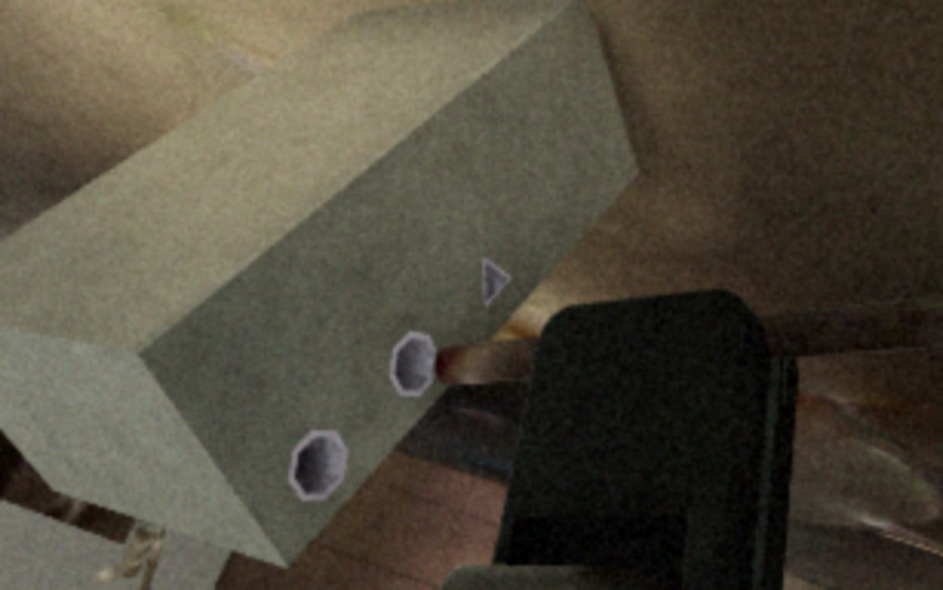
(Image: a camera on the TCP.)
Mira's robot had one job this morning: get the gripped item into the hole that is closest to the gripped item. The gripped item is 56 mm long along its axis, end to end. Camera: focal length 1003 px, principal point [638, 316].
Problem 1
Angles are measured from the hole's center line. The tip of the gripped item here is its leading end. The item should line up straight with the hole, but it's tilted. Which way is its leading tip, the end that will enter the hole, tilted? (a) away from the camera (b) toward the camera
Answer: b
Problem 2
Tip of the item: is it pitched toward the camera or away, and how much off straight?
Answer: Toward, 3°
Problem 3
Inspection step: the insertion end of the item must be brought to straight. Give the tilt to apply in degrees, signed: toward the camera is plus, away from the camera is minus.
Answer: -3°
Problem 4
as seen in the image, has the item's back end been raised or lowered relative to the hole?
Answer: it's been raised.
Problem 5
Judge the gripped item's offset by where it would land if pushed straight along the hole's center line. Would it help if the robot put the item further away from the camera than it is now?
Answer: No
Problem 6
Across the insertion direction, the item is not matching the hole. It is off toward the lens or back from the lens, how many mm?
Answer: Back from the lens, 3 mm.
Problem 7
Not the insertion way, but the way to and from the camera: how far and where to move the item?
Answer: 3 mm closer to the camera
